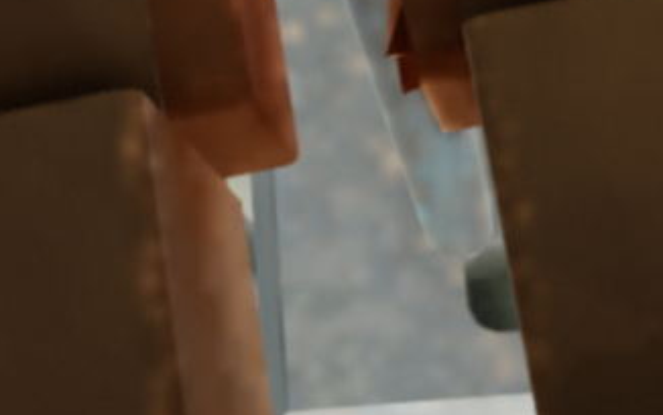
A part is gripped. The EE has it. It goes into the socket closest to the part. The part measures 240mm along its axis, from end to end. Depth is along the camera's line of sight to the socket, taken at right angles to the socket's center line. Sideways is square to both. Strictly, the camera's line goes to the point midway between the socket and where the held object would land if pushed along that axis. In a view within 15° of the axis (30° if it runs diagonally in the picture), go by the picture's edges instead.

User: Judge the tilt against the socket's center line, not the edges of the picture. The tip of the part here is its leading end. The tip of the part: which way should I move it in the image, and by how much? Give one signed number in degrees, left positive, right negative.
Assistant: 7°

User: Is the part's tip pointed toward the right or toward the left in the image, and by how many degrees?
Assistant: Toward the right, 7°

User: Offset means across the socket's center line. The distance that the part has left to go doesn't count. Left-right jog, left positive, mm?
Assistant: -8.6 mm

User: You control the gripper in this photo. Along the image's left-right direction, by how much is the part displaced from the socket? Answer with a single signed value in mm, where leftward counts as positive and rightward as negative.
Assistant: +8.6 mm

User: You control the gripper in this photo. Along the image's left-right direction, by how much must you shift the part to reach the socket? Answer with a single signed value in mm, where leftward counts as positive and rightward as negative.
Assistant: -8.6 mm

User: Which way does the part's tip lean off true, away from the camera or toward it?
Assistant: Away

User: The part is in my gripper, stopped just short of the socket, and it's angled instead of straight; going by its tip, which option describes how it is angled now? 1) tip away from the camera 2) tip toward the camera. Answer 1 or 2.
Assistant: 1
